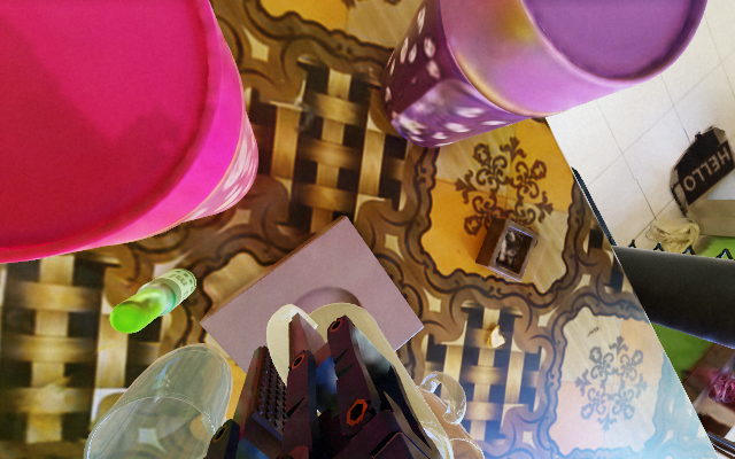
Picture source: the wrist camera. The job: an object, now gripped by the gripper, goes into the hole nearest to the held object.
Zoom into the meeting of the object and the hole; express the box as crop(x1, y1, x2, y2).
crop(230, 260, 420, 450)
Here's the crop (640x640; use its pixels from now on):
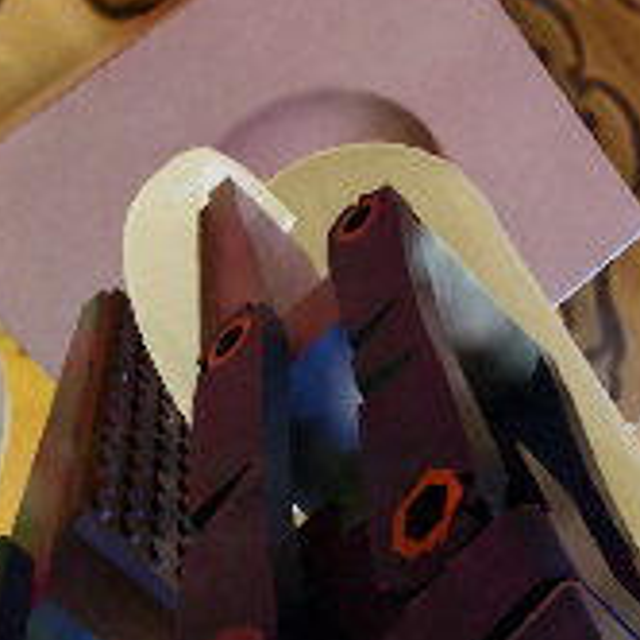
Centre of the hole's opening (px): (324, 225)
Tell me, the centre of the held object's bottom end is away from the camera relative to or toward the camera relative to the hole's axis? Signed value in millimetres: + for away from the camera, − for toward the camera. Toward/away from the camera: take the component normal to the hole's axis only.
5.4
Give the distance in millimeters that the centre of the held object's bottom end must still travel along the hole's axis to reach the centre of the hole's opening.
Hard to tell at this size: about 19 to 50 mm. A closer look would settle it.
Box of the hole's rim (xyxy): [178, 87, 459, 361]
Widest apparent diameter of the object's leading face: 319 px
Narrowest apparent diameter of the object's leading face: 277 px
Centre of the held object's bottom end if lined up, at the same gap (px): (339, 278)
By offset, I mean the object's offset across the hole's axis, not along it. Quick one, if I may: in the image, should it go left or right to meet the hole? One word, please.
left
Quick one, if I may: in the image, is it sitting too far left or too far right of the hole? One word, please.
right
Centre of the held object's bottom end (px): (360, 290)
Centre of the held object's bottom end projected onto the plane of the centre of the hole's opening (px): (343, 237)
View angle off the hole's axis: 24 degrees
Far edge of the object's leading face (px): (400, 422)
